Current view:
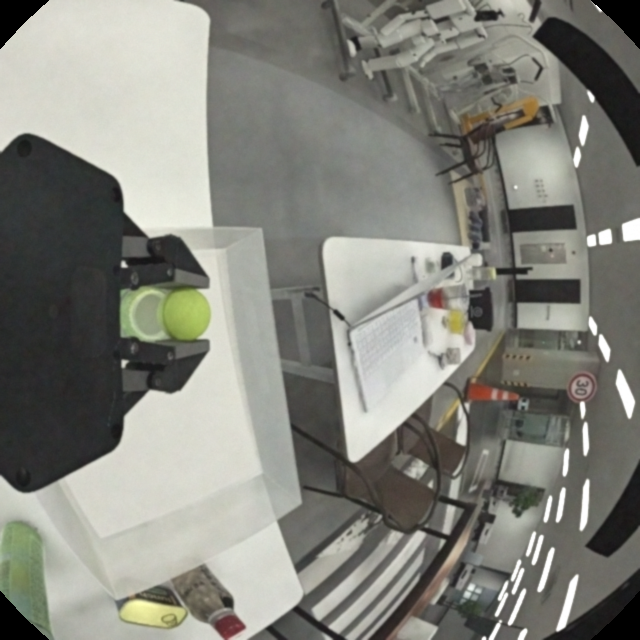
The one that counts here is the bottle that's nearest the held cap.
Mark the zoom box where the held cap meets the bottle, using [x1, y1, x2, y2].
[110, 260, 270, 420]
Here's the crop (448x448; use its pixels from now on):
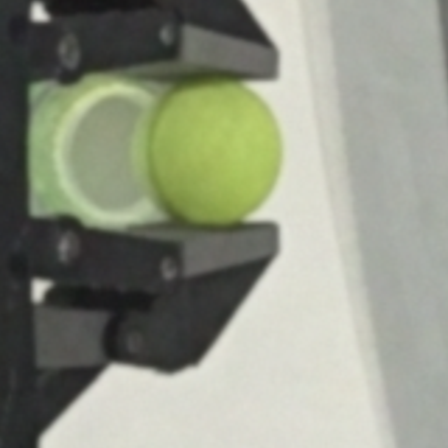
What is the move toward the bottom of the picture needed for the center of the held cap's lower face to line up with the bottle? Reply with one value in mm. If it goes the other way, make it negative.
1.0
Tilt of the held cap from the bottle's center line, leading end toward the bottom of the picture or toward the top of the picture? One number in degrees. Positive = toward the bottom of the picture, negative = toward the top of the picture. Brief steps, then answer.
Leading end at [199, 152]
10 mm back along its center line: [214, 151]
If it were straight, that would be at [215, 152]
The difference has a component of 0.9 px toward the top of the picture
At about 5.1 px/mm, that's 0.9 / 5.1 = 0.2 mm
Its rear end leans asin(0.2 / 10) = 1° that way, so its leading end points toward the bottom of the picture
So: 1
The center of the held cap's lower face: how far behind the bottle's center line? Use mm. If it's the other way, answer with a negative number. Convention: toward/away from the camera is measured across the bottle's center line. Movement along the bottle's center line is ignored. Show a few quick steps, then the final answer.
Leading end at [199, 152], bottle at [129, 154]
Gap along the axis ≈ 4.6 mm
Pushed straight on, it lands at [193, 152]
Its miss has a component of 64.0 px away from the viewer
Scale that way ≈ 4.43 px/mm
Offset = 64.0 / 4.43 = 14.4 mm
So: 14.4
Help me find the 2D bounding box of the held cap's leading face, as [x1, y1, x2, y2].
[131, 79, 264, 224]
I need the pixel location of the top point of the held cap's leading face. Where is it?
[203, 79]
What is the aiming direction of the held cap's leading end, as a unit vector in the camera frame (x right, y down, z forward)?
[-0.71, -0.01, 0.70]
